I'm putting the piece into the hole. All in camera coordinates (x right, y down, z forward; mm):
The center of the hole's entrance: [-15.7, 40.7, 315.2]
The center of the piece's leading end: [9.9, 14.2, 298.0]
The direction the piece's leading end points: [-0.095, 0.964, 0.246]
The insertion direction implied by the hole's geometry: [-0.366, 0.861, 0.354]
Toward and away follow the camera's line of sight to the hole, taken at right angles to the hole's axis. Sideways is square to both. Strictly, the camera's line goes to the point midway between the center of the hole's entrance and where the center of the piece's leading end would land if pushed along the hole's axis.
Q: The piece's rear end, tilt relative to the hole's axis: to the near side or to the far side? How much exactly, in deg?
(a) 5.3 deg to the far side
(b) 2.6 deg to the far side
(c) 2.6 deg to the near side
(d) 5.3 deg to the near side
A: a

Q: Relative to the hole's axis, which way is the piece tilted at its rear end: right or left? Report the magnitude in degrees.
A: 17.0 deg left

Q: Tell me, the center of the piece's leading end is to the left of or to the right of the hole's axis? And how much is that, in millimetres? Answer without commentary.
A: 13 mm right

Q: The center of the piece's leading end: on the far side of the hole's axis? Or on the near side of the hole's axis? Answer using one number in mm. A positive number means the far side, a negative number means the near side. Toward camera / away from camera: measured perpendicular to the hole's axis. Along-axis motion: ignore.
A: -4
